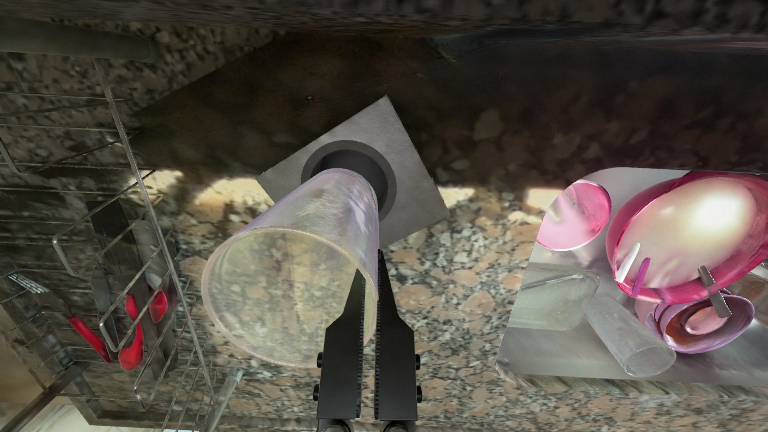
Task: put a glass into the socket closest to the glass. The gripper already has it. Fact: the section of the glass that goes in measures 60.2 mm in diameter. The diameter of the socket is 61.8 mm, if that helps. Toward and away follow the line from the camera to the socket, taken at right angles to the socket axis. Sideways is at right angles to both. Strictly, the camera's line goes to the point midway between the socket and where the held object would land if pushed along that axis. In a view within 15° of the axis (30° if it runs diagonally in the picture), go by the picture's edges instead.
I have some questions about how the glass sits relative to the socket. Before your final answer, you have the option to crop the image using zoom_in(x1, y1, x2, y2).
zoom_in(180, 60, 470, 350)
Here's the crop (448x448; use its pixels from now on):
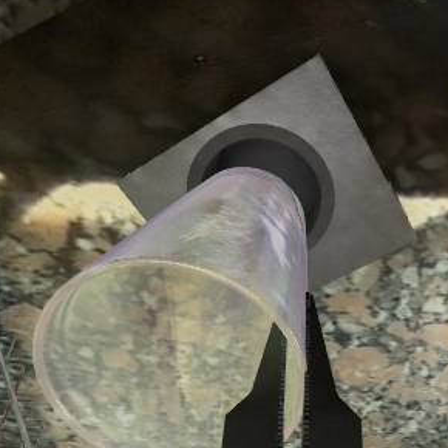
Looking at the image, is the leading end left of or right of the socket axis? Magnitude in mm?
Left, 1.2 mm
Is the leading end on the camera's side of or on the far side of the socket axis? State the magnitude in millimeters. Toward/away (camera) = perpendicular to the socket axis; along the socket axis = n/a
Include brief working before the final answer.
Leading end at (248, 221), socket at (260, 199)
Gap along the axis ≈ 13.9 mm
Pushed straight in, it lands at (253, 211)
Its miss has a component of 13.8 px away from the camera
Scale that way ≈ 1.8 px/mm
Offset = 13.8 / 1.8 = 7.7 mm
Answer: Far side, 7.7 mm
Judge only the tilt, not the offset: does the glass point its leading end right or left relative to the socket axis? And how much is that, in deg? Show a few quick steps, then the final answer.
Leading end at (248, 221)
50 mm back along its center line: (225, 269)
If it were straight, that would be at (227, 272)
The difference has a component of 2.9 px left
At about 2.67 px/mm, that's 2.9 / 2.67 = 1.1 mm
Its tail end leans asin(1.1 / 50) = 1° that way, so its leading end points right
Answer: Right, 1 degree
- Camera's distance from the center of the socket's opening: 22.0 cm
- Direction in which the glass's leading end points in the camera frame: [0.03, -0.40, 0.91]
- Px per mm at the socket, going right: 2.0
